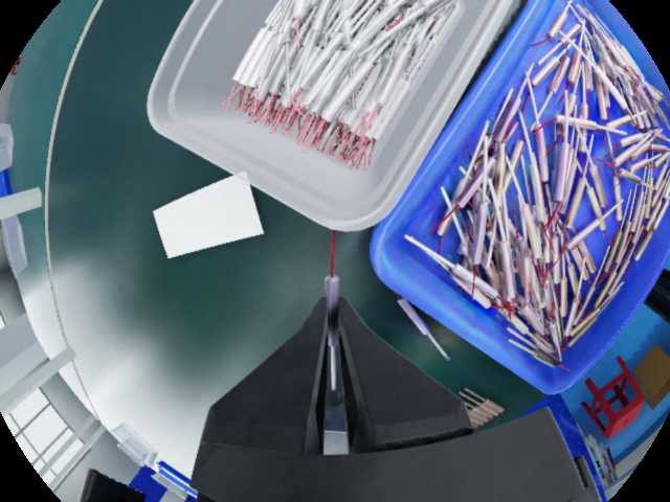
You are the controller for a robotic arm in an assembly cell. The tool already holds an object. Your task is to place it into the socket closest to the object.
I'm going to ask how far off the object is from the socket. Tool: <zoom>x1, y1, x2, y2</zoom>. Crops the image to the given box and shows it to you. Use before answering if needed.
<zoom>270, 320, 380, 430</zoom>
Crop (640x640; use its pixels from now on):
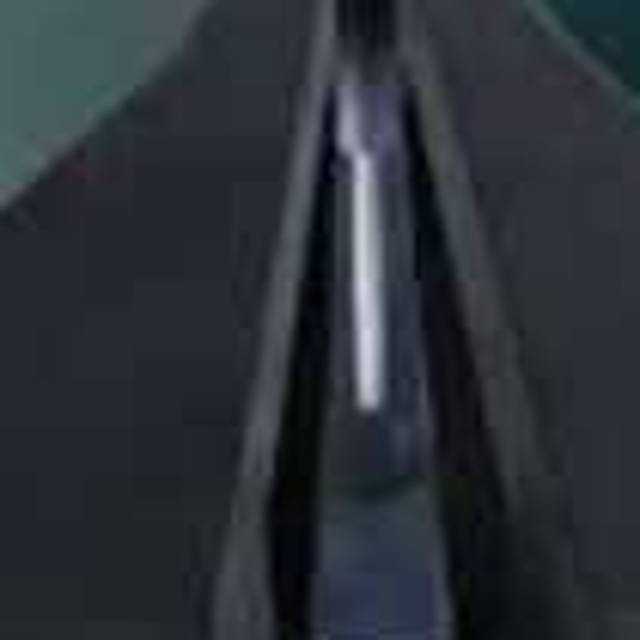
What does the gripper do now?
It's lined up and straight, so push it straight in.
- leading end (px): (370, 403)
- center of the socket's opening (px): (372, 459)
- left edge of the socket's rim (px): (313, 459)
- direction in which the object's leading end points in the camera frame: [0.01, 0.94, 0.35]
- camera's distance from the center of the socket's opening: 15.7 cm
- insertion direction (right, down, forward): [0.01, 0.95, 0.32]
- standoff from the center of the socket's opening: 7 mm
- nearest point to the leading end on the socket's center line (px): (372, 416)
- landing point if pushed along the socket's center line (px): (371, 446)
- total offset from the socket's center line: 2 mm
